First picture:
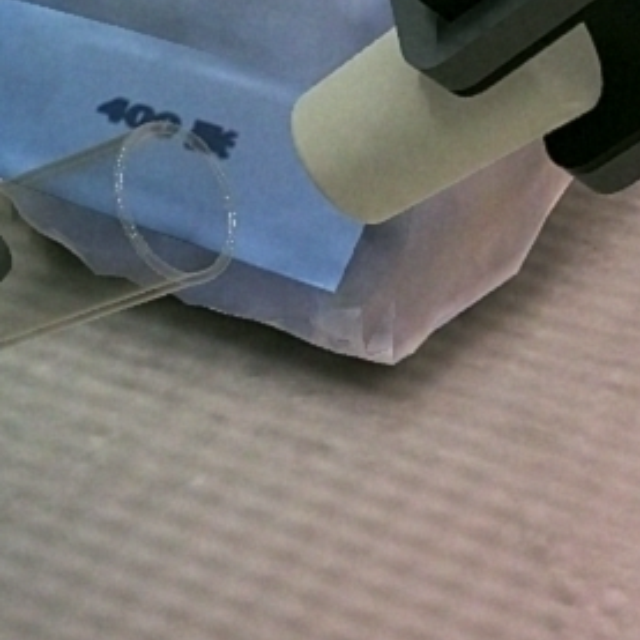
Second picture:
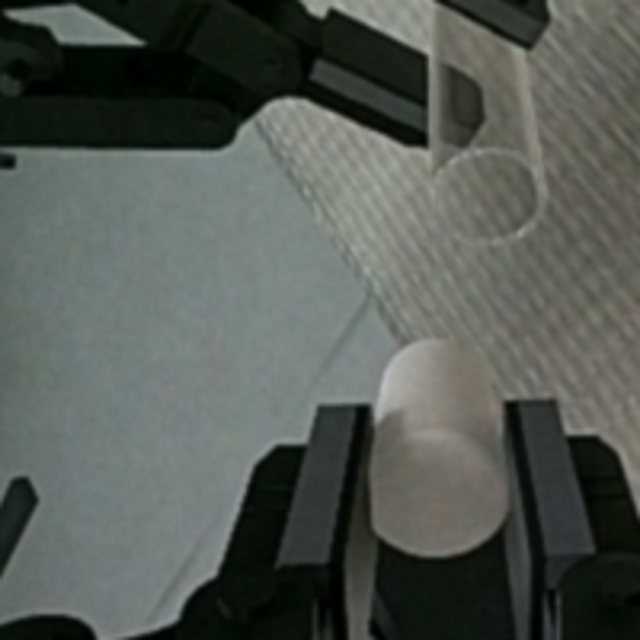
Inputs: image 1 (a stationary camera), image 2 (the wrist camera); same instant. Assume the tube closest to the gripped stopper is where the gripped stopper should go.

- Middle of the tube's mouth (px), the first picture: (180, 201)
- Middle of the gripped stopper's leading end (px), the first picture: (337, 162)
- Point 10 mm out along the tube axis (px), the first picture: (242, 178)
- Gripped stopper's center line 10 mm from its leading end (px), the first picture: (406, 118)
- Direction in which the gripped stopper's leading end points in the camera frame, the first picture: [-0.81, 0.46, 0.37]
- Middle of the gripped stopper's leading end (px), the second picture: (436, 383)
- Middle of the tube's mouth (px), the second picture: (488, 200)
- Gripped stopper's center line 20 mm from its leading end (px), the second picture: (436, 456)
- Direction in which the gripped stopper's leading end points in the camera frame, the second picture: [-0.07, -0.41, 0.91]
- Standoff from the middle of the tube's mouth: 3.4 cm
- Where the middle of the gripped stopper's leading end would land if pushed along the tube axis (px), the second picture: (435, 249)
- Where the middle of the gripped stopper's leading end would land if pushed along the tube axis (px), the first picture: (113, 244)

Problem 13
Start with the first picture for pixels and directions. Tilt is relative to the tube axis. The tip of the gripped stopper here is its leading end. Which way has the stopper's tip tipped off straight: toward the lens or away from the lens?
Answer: Toward the lens, by 9°.

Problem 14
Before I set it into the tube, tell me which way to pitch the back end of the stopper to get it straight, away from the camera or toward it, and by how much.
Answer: Toward the camera by 9°

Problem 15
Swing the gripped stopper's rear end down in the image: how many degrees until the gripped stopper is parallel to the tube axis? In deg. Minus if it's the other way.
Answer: 11

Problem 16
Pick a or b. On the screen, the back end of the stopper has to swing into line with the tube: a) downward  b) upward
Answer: a

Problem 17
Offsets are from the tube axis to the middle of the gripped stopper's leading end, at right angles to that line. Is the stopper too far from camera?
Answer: No
